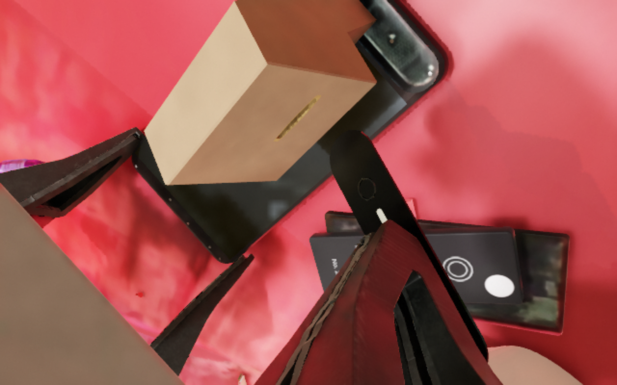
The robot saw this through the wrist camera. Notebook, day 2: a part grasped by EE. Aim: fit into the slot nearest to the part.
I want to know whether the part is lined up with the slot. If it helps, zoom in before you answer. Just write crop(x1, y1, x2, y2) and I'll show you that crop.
crop(210, 50, 410, 250)
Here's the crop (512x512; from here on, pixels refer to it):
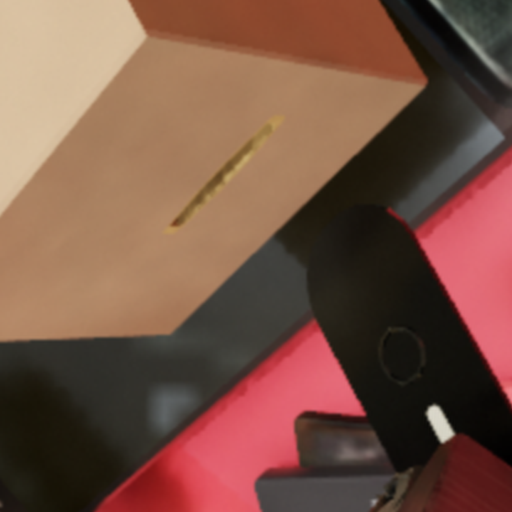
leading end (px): (332, 221)
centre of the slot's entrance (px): (222, 176)
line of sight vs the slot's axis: 63°
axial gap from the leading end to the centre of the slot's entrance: 11.2 mm
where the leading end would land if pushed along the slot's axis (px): (289, 143)
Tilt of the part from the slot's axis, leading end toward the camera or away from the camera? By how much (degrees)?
toward, 1°
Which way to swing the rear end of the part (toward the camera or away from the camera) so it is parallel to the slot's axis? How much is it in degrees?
toward, 1°
